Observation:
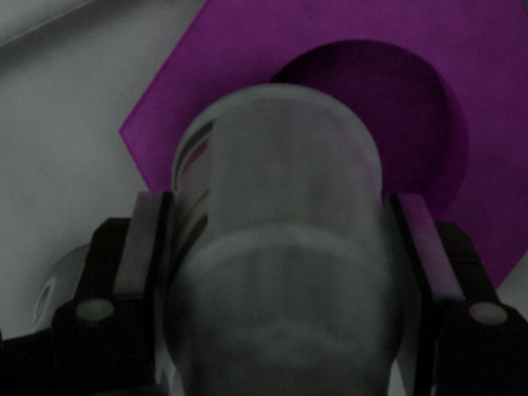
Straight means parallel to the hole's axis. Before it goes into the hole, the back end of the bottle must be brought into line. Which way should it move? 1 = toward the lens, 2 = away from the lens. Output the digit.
1
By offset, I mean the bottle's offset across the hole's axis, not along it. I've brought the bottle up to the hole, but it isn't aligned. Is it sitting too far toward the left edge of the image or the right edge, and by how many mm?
The left edge, 18 mm
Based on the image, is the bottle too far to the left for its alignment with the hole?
Yes
